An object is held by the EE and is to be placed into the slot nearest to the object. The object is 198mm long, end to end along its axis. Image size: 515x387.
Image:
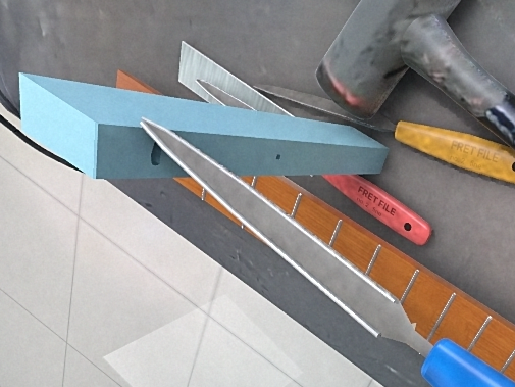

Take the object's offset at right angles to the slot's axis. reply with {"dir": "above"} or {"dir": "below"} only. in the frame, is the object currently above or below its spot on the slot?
{"dir": "above"}
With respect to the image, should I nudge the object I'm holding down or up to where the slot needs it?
down
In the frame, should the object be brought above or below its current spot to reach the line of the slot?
Below
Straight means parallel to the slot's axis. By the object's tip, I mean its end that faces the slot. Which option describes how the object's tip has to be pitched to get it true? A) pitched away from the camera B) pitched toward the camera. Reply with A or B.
B
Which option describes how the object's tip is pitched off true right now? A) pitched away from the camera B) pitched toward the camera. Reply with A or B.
A
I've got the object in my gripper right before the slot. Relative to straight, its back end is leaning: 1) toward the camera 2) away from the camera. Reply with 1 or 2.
1
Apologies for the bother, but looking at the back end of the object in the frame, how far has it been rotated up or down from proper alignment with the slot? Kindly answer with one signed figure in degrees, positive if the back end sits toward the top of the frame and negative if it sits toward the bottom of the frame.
-5°
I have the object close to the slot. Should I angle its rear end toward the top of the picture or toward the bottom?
Top
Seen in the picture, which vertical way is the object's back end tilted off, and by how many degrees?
Down, 5°
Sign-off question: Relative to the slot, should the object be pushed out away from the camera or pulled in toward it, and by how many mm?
Out away from the camera, 9.4 mm
